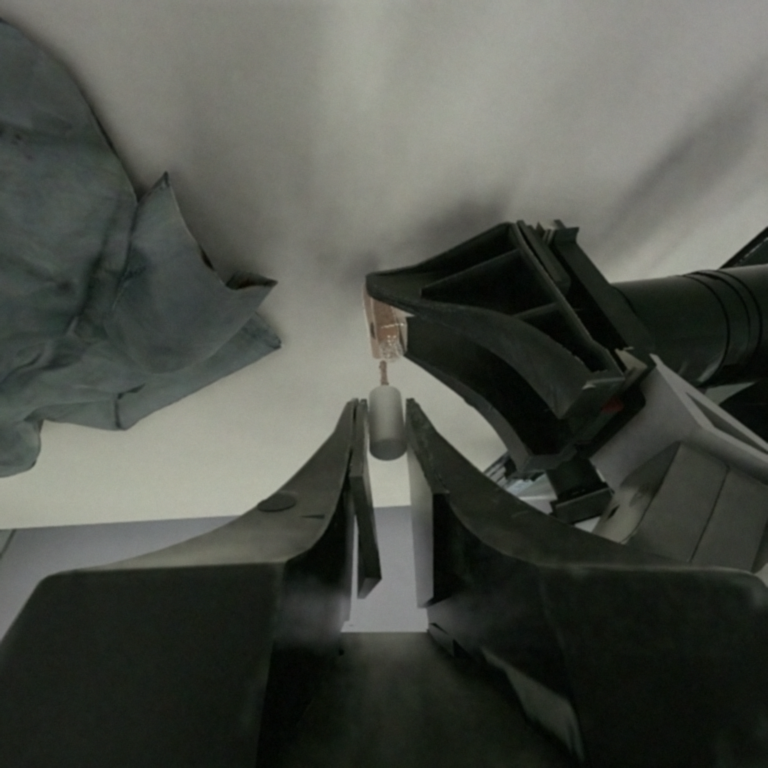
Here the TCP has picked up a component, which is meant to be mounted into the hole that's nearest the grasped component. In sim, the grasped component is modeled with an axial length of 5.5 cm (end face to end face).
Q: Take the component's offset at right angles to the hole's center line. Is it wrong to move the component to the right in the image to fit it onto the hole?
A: No
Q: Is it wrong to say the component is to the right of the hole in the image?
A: Yes
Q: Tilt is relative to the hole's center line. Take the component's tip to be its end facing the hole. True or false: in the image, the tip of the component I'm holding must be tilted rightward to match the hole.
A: False
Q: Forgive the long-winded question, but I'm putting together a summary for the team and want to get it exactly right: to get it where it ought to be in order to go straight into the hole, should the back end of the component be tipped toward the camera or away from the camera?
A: Away
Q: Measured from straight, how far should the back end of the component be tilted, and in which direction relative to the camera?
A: 10°, away from the camera
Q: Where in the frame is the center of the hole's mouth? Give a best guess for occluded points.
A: x=392, y=357
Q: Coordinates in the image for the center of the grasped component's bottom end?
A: x=382, y=362
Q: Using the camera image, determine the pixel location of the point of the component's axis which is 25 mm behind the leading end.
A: x=384, y=397
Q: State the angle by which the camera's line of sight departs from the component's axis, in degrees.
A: 39°
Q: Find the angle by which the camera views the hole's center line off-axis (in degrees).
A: 48°
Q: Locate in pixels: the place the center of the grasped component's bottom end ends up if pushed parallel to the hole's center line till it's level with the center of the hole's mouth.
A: x=382, y=359
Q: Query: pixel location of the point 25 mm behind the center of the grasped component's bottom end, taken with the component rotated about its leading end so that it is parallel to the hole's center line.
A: x=390, y=403
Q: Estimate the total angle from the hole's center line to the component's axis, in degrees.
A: 11°
